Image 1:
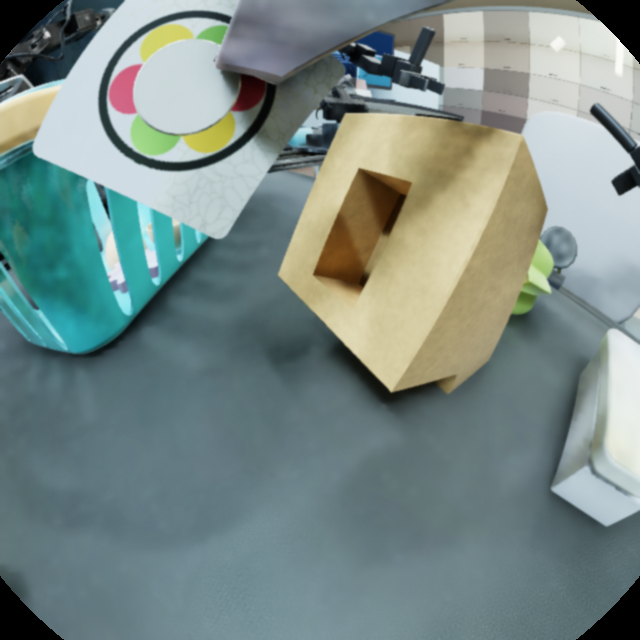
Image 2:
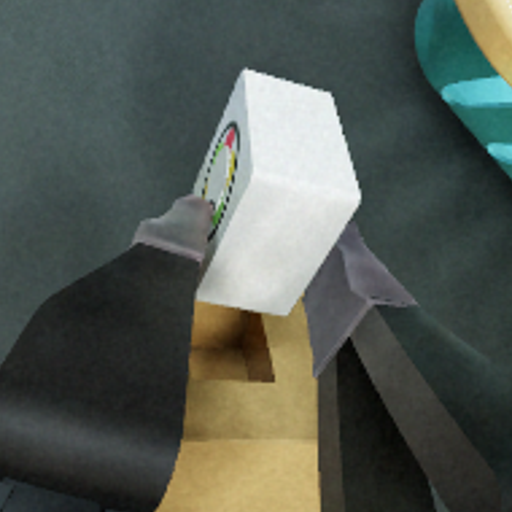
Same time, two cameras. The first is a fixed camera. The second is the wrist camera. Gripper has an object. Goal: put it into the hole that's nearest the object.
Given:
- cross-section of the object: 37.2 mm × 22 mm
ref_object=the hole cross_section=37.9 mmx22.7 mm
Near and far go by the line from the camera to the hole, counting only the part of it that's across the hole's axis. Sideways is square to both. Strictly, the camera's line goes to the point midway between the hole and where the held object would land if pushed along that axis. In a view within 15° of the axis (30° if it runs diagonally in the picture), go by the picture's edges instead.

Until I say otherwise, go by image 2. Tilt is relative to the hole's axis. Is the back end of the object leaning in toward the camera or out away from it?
toward
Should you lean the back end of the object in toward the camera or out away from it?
away
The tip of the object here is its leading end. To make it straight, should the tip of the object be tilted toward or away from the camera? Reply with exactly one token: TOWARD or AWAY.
TOWARD
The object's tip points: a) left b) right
a
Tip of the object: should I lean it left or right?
Right.
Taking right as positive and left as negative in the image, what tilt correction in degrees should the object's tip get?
10.6°
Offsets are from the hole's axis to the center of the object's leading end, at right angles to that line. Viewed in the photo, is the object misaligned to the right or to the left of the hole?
Left
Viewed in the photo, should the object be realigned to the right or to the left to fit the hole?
Right
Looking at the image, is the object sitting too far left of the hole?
Yes
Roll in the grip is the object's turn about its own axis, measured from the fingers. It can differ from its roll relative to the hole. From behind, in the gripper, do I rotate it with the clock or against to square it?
with
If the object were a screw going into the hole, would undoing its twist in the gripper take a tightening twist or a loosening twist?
It would take a tightening twist of 5.0 degrees.
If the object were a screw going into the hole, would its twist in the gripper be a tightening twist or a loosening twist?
It would be a loosening twist of 5.0 degrees.
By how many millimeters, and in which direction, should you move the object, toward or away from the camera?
12.2 mm away from the camera
